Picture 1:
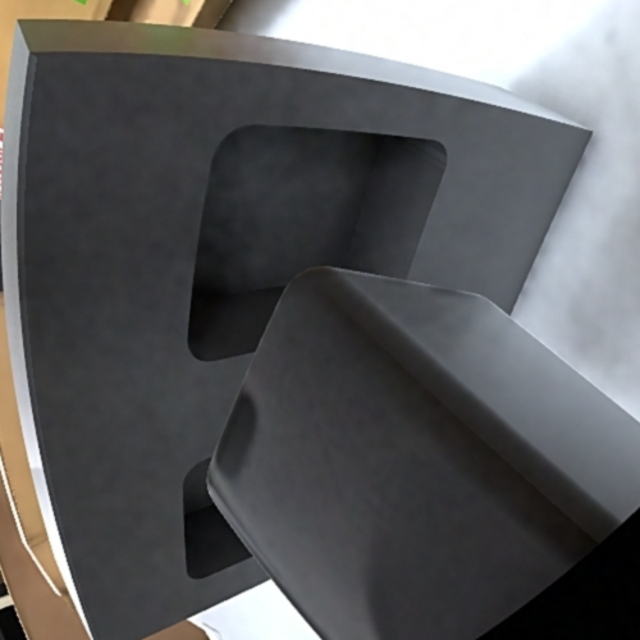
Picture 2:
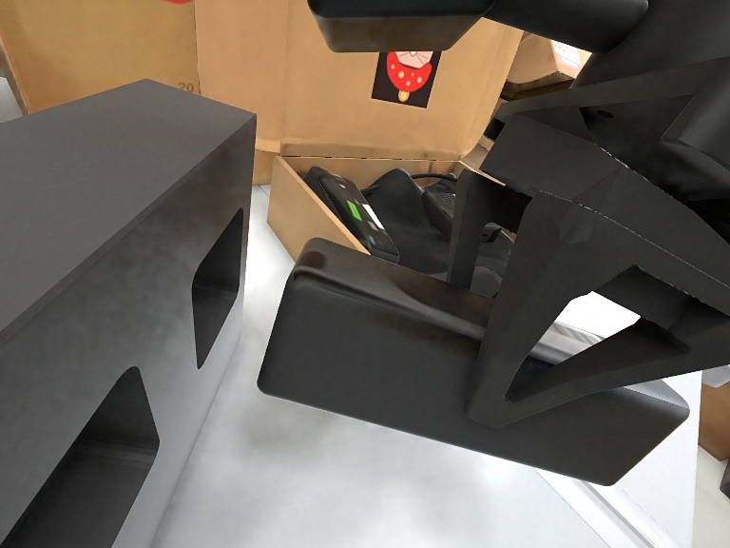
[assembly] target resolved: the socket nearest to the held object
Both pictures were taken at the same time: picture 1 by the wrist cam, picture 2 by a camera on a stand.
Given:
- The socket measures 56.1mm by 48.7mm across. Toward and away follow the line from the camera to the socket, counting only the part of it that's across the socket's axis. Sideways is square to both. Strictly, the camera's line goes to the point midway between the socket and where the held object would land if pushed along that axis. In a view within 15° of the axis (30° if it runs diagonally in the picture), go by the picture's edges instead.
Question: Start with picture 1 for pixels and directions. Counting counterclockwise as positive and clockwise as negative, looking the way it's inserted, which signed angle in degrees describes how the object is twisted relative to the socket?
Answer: -15°
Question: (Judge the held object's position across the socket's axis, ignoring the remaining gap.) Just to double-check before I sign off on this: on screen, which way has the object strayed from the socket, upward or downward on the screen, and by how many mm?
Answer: Downward, 15.2 mm
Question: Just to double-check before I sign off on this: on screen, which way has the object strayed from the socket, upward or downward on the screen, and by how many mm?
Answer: Downward, 15.2 mm
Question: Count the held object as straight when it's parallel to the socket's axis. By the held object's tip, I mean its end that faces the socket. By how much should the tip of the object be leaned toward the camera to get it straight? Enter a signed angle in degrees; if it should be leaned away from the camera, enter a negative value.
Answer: -4°
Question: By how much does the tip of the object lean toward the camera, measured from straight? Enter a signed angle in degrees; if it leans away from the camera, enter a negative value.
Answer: 4°
